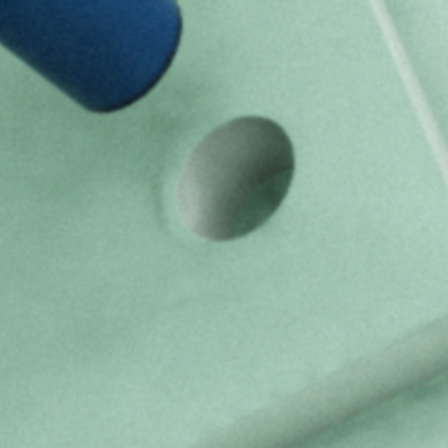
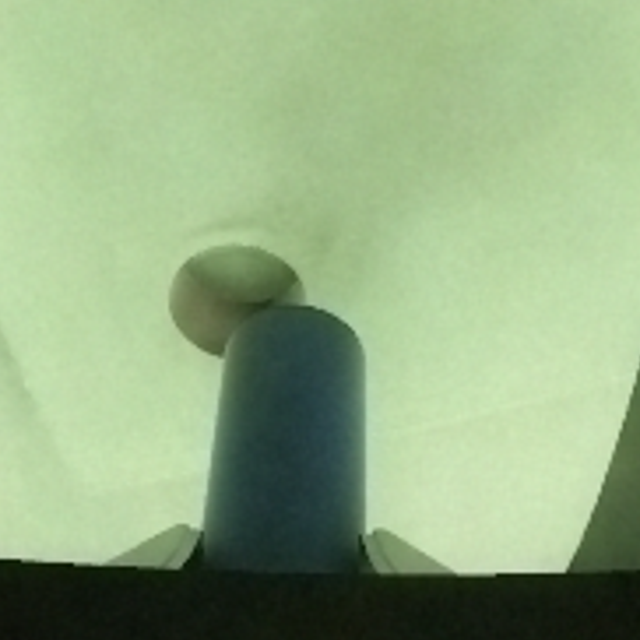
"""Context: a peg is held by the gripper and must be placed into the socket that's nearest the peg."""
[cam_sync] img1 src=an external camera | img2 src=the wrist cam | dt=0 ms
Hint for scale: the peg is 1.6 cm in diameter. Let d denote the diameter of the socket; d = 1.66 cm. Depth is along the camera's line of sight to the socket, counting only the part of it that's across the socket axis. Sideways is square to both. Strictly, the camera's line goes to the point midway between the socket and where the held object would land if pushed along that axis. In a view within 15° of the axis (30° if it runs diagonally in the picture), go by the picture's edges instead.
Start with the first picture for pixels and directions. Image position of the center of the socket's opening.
(233, 177)

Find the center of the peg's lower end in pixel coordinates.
(125, 50)

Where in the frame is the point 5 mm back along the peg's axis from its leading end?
(95, 23)

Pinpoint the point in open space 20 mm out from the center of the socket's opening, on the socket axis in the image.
(131, 86)

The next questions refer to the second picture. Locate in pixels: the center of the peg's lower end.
(295, 361)

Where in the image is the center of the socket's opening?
(237, 303)

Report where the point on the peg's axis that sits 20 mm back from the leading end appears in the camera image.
(288, 465)

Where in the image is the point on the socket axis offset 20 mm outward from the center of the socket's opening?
(225, 397)

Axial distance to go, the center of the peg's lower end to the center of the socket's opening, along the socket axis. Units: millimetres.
17.2 mm

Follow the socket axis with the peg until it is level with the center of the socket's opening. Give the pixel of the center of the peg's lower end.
(300, 282)

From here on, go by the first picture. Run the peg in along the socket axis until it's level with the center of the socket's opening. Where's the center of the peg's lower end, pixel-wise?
(211, 130)

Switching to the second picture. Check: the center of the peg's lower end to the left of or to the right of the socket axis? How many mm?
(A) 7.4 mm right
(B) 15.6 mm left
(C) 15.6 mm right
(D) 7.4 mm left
A

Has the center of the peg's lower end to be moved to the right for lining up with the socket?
No

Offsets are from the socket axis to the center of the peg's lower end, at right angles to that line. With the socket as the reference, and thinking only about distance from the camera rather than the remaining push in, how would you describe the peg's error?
Closer to the camera than the target

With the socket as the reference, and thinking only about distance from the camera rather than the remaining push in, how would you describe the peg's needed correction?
Further from the camera

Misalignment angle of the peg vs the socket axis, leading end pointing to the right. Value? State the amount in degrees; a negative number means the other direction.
0

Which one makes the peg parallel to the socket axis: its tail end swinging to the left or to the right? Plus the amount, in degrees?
0°

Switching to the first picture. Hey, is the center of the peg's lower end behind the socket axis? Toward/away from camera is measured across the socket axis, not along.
Yes

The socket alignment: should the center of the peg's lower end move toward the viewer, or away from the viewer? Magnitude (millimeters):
8.0 mm toward
